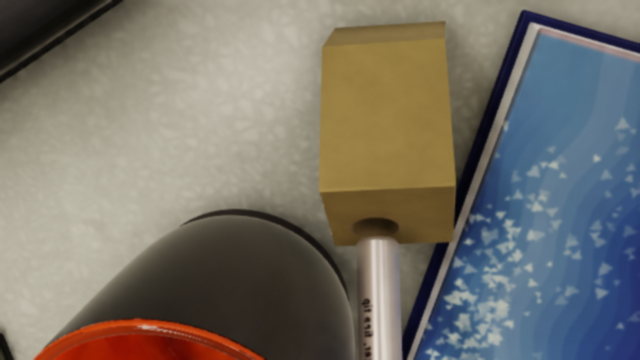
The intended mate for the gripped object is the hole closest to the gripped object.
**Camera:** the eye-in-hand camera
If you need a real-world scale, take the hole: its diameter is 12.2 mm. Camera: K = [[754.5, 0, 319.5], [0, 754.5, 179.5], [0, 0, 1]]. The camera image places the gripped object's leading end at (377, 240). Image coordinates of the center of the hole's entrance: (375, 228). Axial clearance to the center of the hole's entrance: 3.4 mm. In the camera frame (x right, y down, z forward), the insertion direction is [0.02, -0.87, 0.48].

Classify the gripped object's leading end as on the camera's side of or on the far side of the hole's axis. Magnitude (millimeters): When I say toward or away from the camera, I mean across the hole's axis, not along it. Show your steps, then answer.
Leading end at (377, 240), hole at (375, 228)
Gap along the axis ≈ 3.4 mm
Pushed straight in, it lands at (377, 228)
Its miss has a component of 0.5 px away from the camera
Scale that way ≈ 1.64 px/mm
Offset = 0.5 / 1.64 = 0.3 mm
So: Far side, 0.3 mm

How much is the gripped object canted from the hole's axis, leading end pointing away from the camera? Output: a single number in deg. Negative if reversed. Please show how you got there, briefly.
Leading end at (377, 240)
20 mm back along its center line: (379, 318)
If it were straight, that would be at (378, 314)
The difference has a component of 4.7 px away from the camera
At about 1.32 px/mm, that's 4.7 / 1.32 = 3.6 mm
Its rear end leans asin(3.6 / 20) = 10° that way, so its leading end points towards the camera
So: -10

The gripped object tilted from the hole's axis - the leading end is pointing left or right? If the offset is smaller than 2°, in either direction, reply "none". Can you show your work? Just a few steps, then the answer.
Leading end at (377, 240)
20 mm back along its center line: (379, 318)
If it were straight, that would be at (378, 314)
The difference has a component of 0.6 px right
At about 4.04 px/mm, that's 0.6 / 4.04 = 0.1 mm
Its rear end leans asin(0.1 / 20) = 0° that way
So: none

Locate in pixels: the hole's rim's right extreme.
(399, 227)

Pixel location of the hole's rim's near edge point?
(375, 217)

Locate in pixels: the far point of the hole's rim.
(375, 237)

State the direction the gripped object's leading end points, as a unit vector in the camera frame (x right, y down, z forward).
[0.00, -0.95, 0.32]
